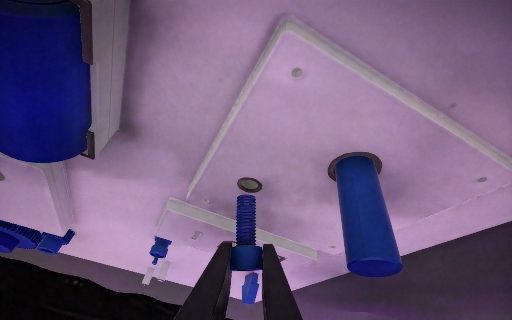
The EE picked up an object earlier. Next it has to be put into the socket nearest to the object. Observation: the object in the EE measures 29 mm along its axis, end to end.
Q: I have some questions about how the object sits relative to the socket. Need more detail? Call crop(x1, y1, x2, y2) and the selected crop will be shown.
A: crop(150, 120, 330, 300)
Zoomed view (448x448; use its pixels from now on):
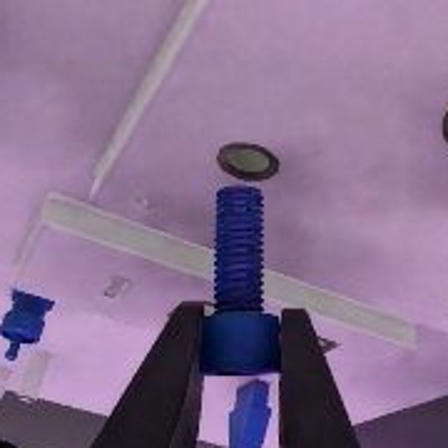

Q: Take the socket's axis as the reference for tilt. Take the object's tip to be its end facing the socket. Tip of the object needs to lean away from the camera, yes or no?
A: Yes

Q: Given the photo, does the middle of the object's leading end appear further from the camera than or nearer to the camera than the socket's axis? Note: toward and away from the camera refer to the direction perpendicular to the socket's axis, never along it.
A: Nearer

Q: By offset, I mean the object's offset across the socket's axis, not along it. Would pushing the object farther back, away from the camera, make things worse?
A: No
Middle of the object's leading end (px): (239, 192)
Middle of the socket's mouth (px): (247, 162)
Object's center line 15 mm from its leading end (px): (240, 282)
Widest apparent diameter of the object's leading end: 48 px
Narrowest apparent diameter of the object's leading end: 15 px
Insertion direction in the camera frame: [0.12, -0.74, 0.67]
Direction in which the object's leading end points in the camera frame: [-0.03, -0.89, 0.46]
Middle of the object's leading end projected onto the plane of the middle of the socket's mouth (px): (250, 130)
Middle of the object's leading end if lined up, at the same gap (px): (237, 223)
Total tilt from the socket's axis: 17 degrees
